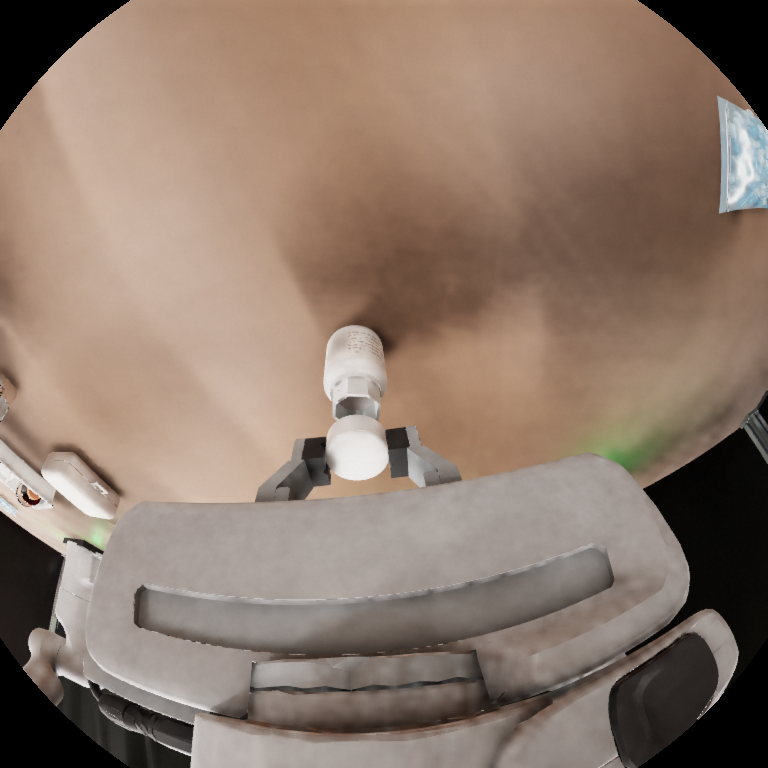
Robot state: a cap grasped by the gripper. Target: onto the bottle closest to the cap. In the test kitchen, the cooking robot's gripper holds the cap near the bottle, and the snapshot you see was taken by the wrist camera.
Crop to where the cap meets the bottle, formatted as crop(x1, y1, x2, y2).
crop(280, 360, 420, 500)
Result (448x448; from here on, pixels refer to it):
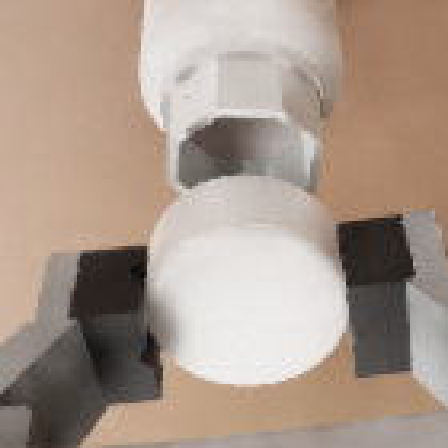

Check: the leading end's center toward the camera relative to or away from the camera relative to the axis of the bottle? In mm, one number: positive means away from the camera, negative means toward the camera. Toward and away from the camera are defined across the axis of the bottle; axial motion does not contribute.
13.3

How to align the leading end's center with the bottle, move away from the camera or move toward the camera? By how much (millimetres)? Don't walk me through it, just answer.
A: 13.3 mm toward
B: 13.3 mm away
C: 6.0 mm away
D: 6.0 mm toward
A

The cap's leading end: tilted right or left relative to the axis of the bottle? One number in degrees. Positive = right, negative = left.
1

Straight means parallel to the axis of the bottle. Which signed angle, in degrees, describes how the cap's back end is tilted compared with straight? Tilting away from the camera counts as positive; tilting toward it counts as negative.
-16°

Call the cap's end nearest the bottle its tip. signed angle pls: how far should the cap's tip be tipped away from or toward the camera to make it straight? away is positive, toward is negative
-16°

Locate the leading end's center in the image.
[246, 255]

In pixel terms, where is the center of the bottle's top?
[244, 165]

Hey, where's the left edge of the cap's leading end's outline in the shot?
[150, 257]

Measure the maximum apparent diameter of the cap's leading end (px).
191 px

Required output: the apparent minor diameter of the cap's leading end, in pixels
154 px

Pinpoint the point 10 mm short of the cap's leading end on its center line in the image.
[247, 295]

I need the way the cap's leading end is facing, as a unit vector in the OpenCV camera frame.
[-0.08, -0.44, 0.90]

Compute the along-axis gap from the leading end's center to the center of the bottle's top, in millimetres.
6.5 mm

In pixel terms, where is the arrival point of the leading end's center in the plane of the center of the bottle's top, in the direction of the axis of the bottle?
[245, 223]
